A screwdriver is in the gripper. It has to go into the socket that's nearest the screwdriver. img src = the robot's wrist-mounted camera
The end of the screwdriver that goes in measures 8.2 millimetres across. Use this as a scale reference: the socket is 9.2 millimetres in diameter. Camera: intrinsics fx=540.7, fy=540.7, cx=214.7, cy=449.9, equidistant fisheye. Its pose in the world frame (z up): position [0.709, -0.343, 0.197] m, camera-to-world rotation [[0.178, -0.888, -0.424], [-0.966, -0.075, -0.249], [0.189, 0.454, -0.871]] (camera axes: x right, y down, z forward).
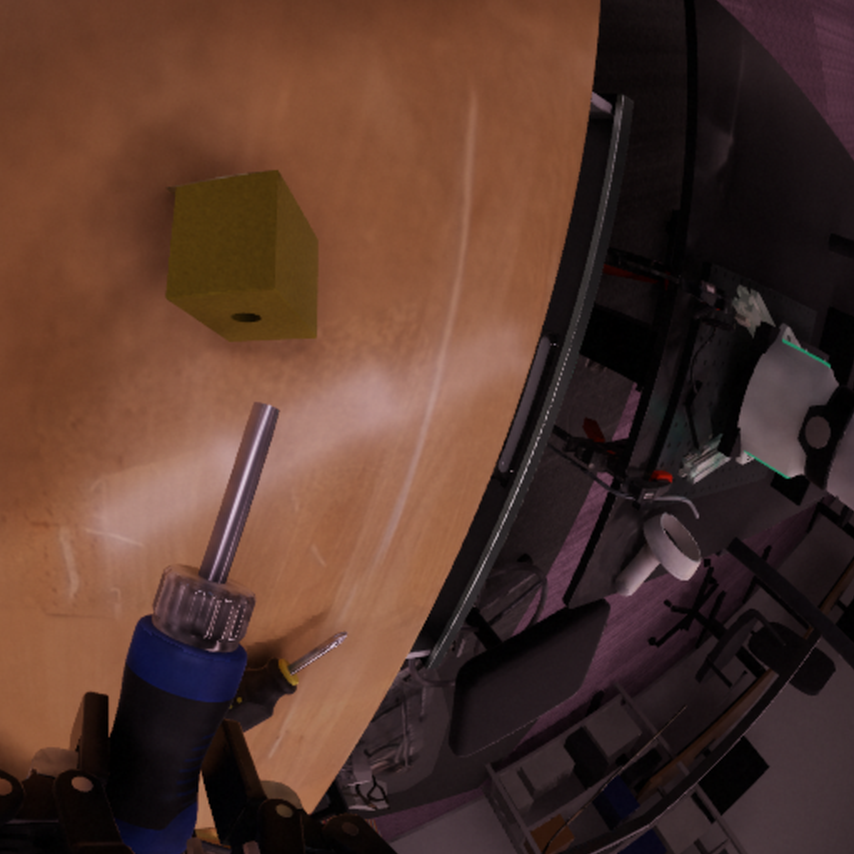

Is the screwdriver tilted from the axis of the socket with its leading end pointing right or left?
right

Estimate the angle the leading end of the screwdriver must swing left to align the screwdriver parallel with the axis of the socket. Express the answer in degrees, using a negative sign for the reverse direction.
14

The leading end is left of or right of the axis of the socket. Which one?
right

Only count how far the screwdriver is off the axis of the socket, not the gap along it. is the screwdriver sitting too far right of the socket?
yes

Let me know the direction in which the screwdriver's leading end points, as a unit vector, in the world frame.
[0.88, -0.23, -0.42]

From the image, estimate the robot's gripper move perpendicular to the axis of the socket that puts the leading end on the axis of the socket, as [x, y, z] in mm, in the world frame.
[-1.8, 6.5, -3.2]

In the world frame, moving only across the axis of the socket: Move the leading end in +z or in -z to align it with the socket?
-z

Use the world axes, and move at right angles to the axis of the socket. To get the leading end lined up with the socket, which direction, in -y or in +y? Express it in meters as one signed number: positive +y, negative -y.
0.0065

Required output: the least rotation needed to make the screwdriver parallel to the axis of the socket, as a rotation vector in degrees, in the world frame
[7, 4, 12]

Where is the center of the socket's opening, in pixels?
x=246, y=317

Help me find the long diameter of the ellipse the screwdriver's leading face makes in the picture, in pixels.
27 px

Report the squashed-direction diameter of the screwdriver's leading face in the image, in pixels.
4 px

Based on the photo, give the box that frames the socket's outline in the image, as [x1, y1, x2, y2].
[230, 312, 261, 322]

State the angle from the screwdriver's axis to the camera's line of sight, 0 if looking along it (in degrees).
81°

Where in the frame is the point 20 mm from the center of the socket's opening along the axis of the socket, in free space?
x=242, y=383

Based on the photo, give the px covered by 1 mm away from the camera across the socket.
1.0

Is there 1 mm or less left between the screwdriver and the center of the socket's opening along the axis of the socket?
no

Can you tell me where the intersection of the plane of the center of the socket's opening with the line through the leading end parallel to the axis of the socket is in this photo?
x=270, y=317

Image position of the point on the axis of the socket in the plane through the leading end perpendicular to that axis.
x=241, y=405
